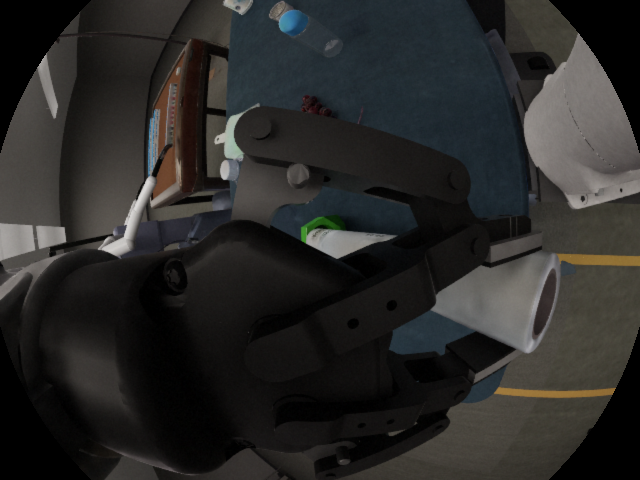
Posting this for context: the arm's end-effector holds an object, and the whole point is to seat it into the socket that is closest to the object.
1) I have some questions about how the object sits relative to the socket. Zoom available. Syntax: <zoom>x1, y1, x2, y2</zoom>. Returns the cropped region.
<zoom>260, 200, 360, 300</zoom>
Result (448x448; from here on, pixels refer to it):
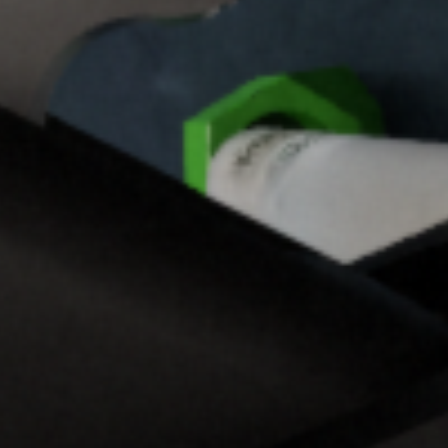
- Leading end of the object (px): (261, 185)
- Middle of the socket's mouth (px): (286, 168)
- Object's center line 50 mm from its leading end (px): (309, 199)
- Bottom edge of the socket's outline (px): (275, 226)
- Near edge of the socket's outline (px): (230, 157)
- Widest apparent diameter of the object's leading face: 116 px
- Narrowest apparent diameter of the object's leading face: 110 px
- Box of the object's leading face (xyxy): [205, 128, 315, 242]
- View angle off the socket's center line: 19°
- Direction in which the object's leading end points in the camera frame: [-0.28, -0.07, 0.96]
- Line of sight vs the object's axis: 17°
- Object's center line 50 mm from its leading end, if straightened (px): (311, 197)
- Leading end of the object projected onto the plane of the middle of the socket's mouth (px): (260, 185)

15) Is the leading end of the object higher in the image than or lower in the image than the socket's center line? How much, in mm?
Lower, 7.2 mm

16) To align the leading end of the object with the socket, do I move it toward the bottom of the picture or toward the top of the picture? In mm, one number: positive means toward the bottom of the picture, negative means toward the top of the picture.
-7.2

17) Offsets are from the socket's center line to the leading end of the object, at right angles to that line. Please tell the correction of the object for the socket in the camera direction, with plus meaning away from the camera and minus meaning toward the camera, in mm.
+7.9 mm
